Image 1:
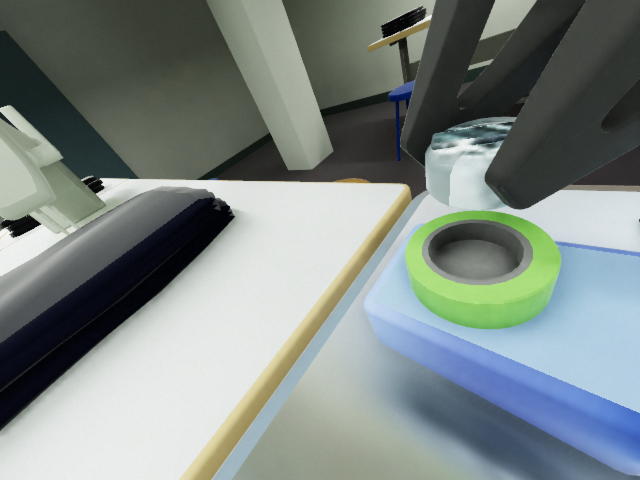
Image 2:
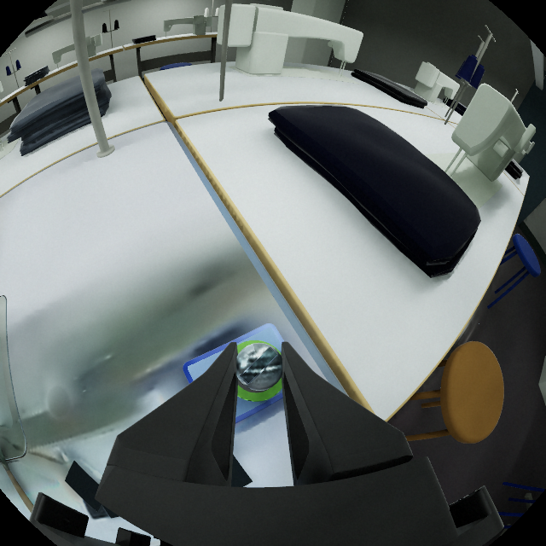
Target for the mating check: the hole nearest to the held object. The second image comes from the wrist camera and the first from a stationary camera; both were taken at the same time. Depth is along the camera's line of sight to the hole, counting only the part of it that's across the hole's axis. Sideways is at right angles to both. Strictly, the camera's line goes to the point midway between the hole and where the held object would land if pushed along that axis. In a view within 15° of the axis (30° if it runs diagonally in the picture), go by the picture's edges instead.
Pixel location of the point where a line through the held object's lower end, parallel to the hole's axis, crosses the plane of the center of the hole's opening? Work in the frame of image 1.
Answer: [475, 245]

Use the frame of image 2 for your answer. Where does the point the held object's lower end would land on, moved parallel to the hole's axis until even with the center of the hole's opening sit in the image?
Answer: [256, 372]

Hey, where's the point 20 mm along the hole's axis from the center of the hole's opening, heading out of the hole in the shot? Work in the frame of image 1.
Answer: [472, 190]

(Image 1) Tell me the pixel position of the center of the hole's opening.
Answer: [471, 248]

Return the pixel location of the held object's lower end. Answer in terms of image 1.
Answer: [477, 181]

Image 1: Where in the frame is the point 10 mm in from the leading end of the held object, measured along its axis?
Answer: [482, 142]

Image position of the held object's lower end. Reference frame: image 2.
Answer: [259, 368]

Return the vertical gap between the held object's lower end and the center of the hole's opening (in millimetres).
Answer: 21.6

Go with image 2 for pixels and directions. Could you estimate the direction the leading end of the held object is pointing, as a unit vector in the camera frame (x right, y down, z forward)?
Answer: [-0.05, 0.49, 0.87]

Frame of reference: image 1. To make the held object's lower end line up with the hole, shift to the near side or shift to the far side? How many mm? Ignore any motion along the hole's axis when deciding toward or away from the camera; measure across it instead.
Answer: 1.3 mm to the near side

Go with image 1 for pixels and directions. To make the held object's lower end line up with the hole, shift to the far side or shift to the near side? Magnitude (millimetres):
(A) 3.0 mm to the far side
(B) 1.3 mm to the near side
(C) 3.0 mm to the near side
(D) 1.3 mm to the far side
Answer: B

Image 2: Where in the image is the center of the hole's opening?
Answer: [255, 370]

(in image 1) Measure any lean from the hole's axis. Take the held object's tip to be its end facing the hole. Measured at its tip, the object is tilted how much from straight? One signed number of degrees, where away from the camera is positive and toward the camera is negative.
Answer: +3.2°

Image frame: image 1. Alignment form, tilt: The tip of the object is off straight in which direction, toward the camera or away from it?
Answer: The tip is off straight by 3.2° away from the camera.

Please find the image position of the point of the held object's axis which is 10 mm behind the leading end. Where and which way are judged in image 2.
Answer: [259, 365]

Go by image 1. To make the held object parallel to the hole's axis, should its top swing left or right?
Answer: Left

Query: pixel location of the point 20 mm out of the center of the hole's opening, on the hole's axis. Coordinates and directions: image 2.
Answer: [258, 365]
